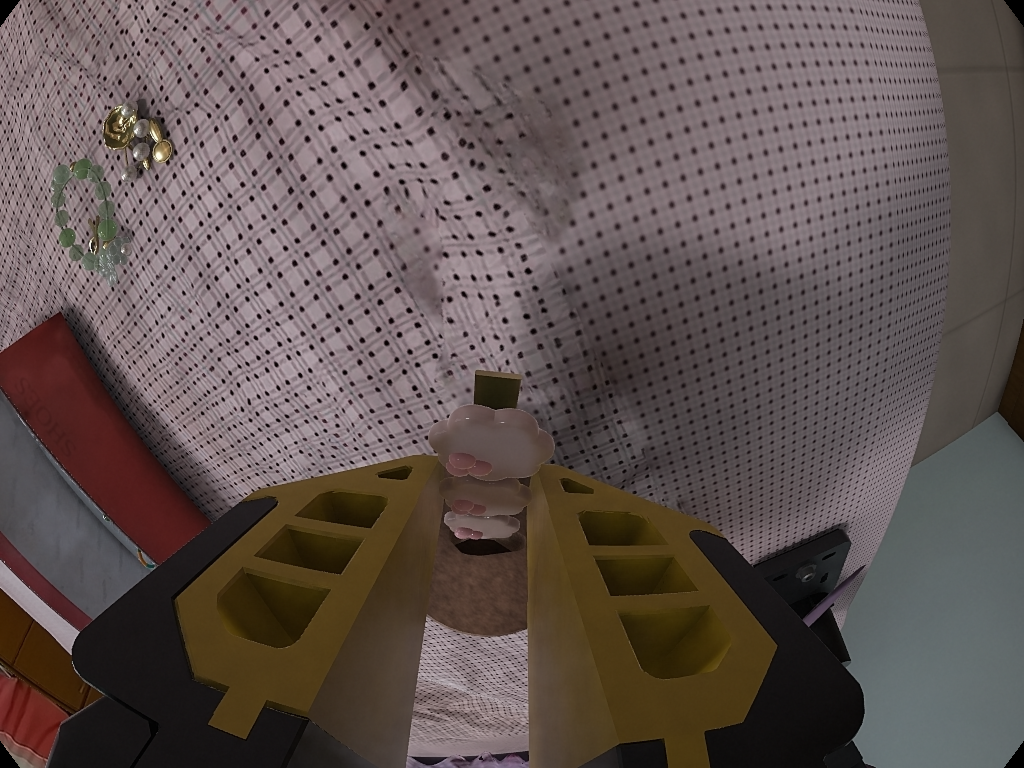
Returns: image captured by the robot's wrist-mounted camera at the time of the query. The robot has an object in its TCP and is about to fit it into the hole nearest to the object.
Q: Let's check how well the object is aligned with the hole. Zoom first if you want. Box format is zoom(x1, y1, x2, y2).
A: zoom(400, 400, 560, 560)
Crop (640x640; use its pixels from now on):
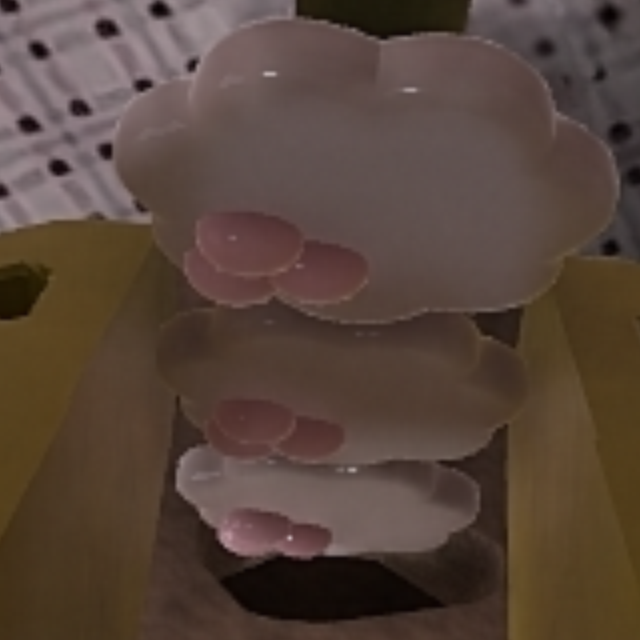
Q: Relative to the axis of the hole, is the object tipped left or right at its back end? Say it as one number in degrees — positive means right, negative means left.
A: -1
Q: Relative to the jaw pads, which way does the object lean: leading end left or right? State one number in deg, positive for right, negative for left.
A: -2
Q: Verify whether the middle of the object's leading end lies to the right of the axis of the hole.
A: no
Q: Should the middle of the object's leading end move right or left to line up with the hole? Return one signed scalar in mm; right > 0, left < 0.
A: 2.2
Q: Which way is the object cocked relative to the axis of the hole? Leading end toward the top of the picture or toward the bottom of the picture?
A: down
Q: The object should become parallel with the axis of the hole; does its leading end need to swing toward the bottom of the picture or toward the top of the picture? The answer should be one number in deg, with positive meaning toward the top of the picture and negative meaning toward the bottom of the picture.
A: 5
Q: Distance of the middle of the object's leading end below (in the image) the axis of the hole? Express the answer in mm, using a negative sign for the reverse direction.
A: -0.4
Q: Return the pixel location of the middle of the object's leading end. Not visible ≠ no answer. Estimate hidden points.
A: [322, 539]
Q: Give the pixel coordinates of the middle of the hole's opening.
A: [351, 553]
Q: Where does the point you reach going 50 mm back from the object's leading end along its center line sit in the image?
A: [360, 246]
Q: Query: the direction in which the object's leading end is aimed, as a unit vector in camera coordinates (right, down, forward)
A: [-0.10, 0.57, 0.82]
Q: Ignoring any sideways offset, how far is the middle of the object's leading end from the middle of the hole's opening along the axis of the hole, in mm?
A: Unclear from nearly end-on: roughly 0 to 11 mm. A look from the side would settle it.
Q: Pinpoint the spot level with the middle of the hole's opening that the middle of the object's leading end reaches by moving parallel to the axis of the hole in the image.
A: [320, 546]
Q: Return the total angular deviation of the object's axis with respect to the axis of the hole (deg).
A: 5°
